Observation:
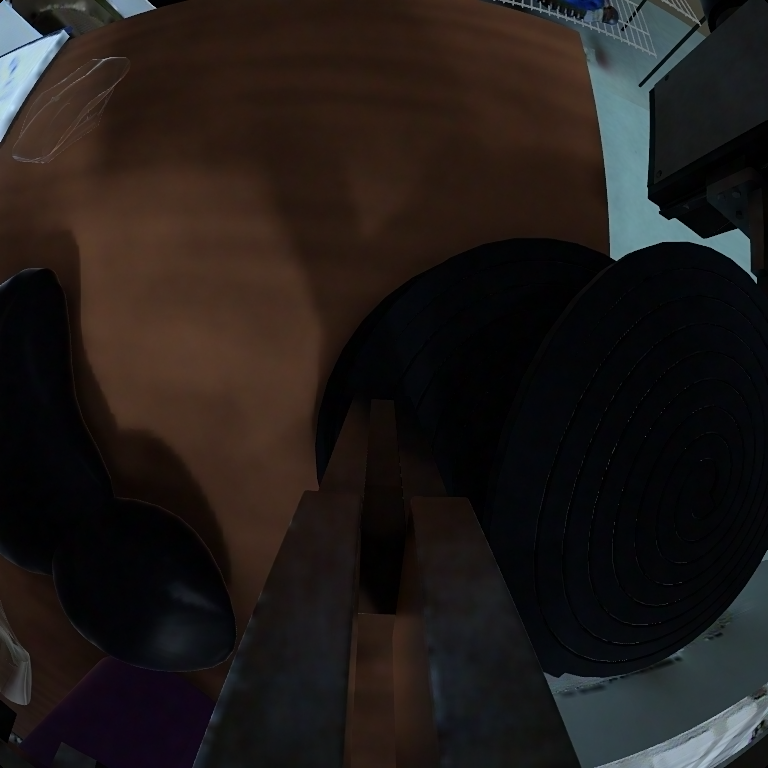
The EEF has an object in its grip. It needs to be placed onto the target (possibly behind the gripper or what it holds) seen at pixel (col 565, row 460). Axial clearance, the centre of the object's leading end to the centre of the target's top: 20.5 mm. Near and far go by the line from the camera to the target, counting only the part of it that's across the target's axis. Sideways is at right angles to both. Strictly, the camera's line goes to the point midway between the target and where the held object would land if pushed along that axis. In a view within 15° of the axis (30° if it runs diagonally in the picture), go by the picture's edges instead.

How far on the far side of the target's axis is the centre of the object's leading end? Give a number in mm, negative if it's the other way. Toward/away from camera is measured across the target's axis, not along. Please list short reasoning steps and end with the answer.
Leading end at (695, 485), target at (565, 460)
Gap along the axis ≈ 20.5 mm
Pushed straight on, it lands at (648, 468)
Its miss has a component of 79.8 px further from the camera
Scale that way ≈ 2.64 px/mm
Offset = 79.8 / 2.64 = 30.2 mm
Answer: 30.2
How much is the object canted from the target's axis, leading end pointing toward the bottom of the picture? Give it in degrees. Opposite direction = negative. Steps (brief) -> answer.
Leading end at (695, 485)
10 mm back along its center line: (722, 496)
If it were straight, that would be at (722, 495)
The difference has a component of 1.0 px toward the bottom of the picture
At about 4.32 px/mm, that's 1.0 / 4.32 = 0.2 mm
Its back end leans asin(0.2 / 10) = 1° that way, so its leading end points toward the top of the picture
Answer: -1
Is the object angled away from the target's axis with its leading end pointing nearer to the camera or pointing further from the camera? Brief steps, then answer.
If it were straight, the object would be seen about 52° from end-on
It's seen about 53° from end-on
Its back end leans 53 - 52 = 1° further from the camera, so its leading end points nearer to the camera
Answer: Nearer
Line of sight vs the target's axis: 32 degrees
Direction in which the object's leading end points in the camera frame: [-0.04, -0.06, 1.00]
